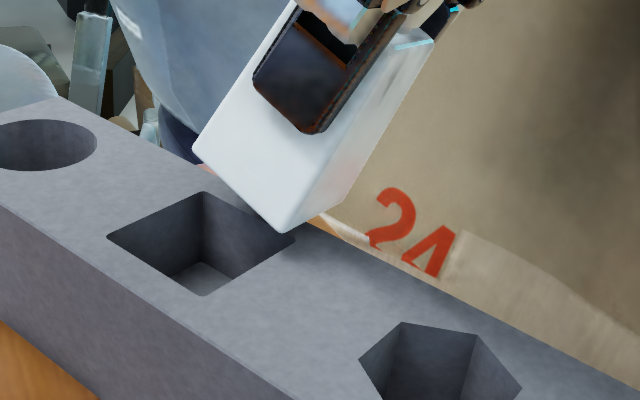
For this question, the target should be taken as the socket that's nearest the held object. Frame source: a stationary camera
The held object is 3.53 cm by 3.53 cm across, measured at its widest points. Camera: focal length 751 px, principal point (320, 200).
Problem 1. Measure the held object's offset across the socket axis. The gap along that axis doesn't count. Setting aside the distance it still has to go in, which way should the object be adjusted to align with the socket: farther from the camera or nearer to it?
Nearer
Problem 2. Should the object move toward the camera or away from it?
toward
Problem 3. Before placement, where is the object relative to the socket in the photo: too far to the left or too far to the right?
It's too far to the right.
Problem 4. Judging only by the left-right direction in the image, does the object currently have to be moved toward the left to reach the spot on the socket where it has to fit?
Yes
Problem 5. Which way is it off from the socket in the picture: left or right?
Right
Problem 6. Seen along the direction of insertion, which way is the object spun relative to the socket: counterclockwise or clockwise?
It's spun counterclockwise.
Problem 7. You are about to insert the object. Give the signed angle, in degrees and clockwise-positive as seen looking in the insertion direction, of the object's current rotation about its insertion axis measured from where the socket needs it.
-5°
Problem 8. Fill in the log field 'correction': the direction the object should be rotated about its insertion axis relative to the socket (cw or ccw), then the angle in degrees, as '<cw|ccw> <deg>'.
cw 5
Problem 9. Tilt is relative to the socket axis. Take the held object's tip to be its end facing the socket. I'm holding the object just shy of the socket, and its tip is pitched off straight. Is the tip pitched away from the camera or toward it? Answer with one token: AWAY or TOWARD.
AWAY
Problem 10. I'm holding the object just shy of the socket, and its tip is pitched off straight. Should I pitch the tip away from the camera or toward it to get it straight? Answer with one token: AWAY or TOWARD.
TOWARD
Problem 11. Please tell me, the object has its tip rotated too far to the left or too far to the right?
Too far to the left.
